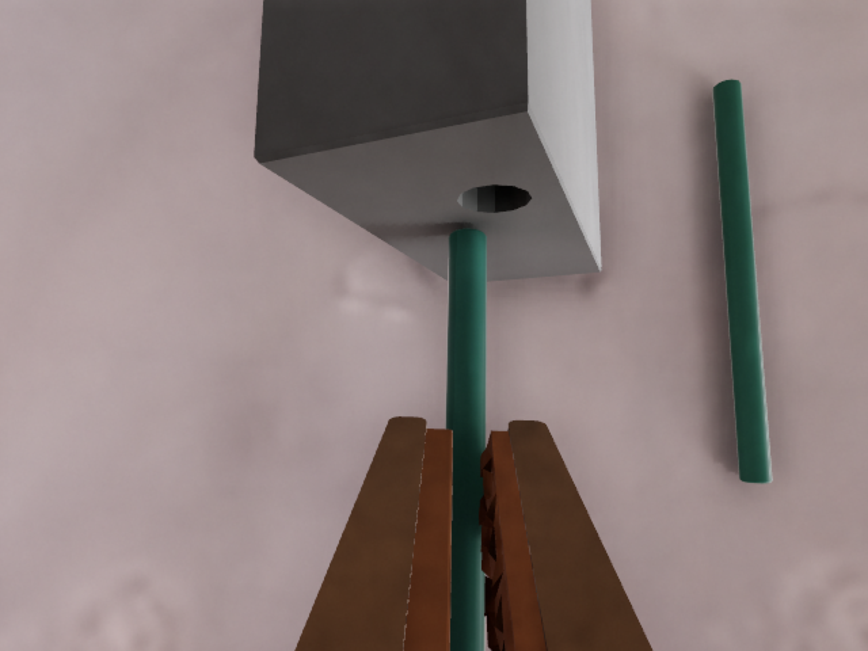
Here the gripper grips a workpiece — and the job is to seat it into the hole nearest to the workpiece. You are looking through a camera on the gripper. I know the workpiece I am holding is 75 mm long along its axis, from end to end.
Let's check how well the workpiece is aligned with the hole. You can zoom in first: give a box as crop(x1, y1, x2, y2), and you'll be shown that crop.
crop(330, 120, 700, 490)
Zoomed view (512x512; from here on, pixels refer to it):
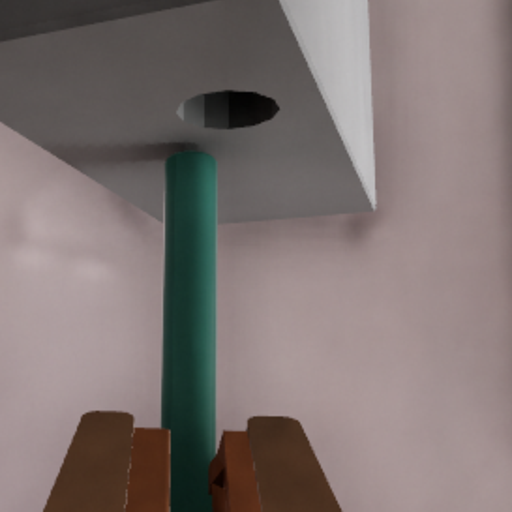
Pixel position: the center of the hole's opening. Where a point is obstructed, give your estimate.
[227, 111]
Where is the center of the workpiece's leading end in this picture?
[191, 159]
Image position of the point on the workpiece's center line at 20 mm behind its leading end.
[188, 367]
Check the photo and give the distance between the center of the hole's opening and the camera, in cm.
6.8 cm
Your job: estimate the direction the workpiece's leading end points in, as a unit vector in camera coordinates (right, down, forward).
[0.02, -0.98, 0.22]
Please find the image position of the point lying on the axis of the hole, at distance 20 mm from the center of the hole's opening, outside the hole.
[229, 349]
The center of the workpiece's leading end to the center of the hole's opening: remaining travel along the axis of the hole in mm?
1 mm
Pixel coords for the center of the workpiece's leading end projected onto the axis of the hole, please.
[227, 123]
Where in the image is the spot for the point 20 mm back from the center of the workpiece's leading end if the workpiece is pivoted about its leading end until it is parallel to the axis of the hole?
[191, 368]
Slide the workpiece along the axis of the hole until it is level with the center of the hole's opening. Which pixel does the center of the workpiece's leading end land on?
[191, 148]
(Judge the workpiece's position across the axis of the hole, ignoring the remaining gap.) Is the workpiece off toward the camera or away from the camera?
away from the camera
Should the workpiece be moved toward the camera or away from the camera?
toward the camera
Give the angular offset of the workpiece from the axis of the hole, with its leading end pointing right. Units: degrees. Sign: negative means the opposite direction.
1
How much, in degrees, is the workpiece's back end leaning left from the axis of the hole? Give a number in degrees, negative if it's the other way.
1
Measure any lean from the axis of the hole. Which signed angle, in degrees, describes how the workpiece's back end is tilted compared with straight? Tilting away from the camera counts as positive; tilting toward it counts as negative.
-4°
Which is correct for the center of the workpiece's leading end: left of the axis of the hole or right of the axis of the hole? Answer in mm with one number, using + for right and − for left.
-3
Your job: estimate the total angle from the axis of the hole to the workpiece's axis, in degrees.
4 degrees
